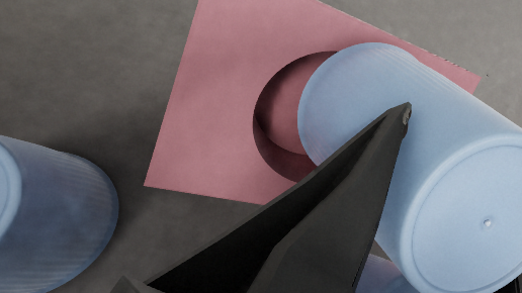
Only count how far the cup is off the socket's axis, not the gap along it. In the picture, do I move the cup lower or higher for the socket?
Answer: Move it lower in the picture.
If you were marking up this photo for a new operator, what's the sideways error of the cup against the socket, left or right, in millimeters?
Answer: Right, 22.6 mm
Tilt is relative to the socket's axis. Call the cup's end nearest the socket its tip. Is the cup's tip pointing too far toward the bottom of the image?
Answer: Yes
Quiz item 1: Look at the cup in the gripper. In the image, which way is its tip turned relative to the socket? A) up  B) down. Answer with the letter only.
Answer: B
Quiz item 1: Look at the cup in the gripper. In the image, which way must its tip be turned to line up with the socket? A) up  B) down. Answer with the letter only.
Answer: A
